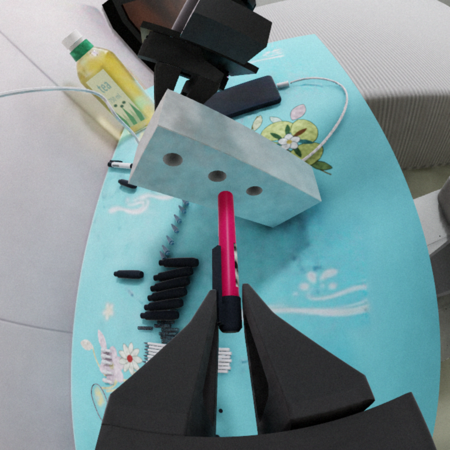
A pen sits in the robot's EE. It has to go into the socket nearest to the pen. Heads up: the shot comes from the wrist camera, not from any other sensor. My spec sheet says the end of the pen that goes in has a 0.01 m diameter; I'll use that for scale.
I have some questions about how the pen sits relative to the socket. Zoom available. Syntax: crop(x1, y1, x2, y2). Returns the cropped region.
crop(170, 140, 280, 250)
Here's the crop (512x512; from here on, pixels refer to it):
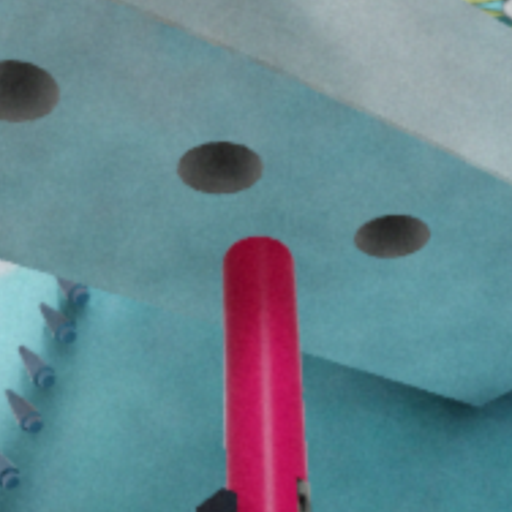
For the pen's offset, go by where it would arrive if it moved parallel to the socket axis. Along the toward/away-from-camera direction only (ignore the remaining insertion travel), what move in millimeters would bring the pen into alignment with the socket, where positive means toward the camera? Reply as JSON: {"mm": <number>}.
{"mm": -1.9}
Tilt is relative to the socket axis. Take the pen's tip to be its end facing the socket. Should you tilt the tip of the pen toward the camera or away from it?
toward
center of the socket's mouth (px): (220, 168)
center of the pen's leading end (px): (258, 258)
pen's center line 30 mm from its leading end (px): (265, 442)
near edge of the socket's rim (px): (218, 141)
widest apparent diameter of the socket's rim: 85 px
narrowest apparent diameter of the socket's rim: 52 px
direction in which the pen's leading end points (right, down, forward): [-0.03, -0.83, 0.56]
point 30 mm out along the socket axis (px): (223, 345)
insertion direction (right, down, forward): [-0.03, -0.90, 0.44]
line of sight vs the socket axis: 51.9 deg
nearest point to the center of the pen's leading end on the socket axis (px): (221, 266)
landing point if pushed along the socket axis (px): (254, 159)
